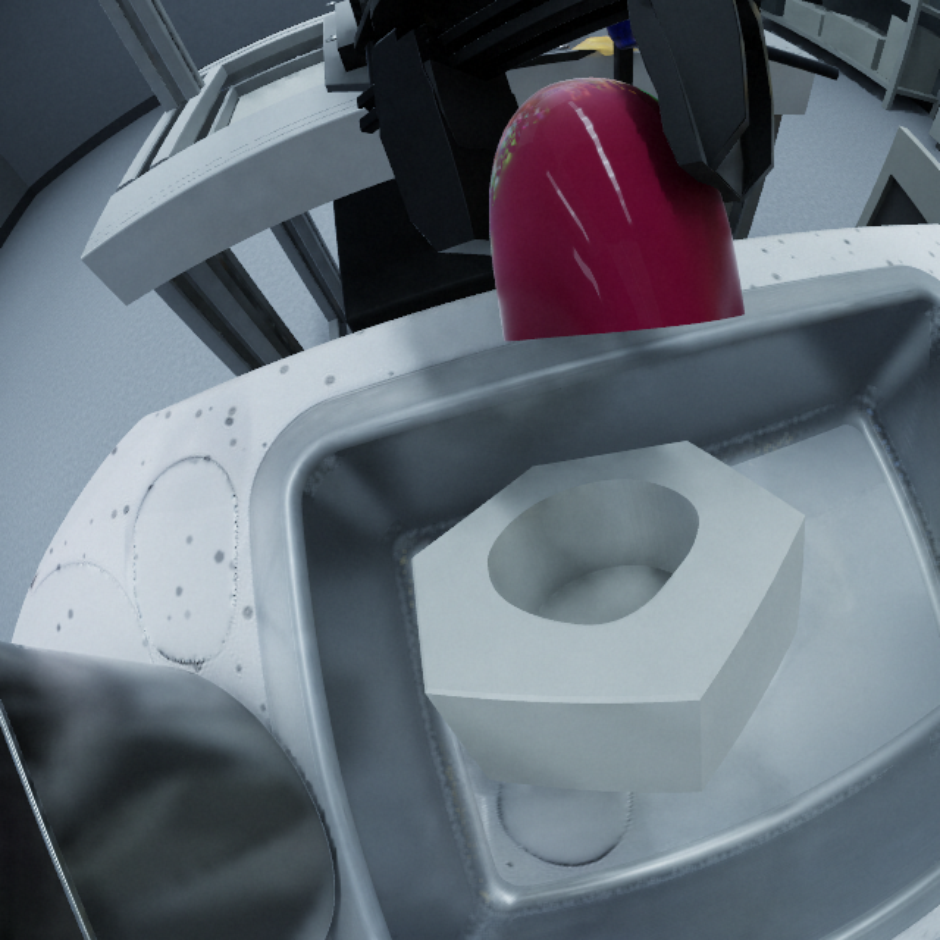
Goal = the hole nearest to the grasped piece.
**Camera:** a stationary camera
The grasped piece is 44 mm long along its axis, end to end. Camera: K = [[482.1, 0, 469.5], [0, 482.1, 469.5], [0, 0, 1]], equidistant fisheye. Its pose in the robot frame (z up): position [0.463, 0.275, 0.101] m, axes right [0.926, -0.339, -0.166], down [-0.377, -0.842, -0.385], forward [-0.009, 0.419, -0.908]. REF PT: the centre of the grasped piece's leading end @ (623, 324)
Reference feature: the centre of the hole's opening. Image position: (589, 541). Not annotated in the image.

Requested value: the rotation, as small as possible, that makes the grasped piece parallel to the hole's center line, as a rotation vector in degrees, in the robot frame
[6, -8, 7]
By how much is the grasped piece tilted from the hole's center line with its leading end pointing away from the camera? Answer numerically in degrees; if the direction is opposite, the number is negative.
-9
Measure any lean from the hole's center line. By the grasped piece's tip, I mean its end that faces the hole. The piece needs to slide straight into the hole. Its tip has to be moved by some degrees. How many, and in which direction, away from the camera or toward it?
9 degrees, away from the camera.
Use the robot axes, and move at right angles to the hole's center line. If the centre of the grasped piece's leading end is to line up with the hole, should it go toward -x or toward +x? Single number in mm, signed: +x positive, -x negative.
-16.3
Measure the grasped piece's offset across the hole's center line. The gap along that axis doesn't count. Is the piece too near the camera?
No
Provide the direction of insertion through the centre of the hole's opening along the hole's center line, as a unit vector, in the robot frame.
[0.00, -0.67, -0.74]
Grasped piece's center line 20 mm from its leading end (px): (603, 207)
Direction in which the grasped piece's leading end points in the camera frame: [0.18, 0.94, 0.29]
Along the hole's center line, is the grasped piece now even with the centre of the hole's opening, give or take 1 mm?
No
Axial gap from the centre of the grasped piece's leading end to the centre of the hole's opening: 38.2 mm
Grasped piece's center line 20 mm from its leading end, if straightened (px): (586, 208)
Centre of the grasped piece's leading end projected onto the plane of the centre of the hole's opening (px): (666, 514)
